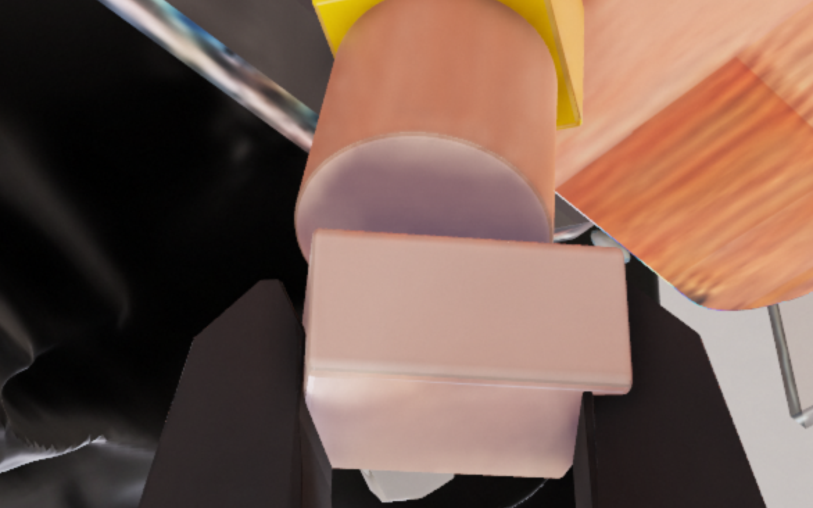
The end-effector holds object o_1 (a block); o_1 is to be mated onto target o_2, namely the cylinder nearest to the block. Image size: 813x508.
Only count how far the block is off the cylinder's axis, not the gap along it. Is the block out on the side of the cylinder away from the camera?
No

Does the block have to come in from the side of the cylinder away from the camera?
No

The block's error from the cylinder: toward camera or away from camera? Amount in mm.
Toward camera, 0.7 mm.

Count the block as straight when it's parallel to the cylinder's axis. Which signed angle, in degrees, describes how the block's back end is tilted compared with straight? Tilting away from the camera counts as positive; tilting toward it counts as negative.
+20°

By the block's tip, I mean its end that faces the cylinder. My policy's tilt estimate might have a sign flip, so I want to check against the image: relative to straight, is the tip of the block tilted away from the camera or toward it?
The tip is tilted toward the camera.

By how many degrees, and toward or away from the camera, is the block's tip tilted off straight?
20 degrees, toward the camera.

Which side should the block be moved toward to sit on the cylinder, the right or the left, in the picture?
left

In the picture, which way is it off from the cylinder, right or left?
right

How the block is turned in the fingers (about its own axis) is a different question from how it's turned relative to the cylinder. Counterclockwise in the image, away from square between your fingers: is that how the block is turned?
No

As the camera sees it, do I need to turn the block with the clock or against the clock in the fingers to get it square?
against

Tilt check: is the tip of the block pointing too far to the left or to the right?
left

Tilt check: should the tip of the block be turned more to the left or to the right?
right

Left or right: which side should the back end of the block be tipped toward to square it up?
Left
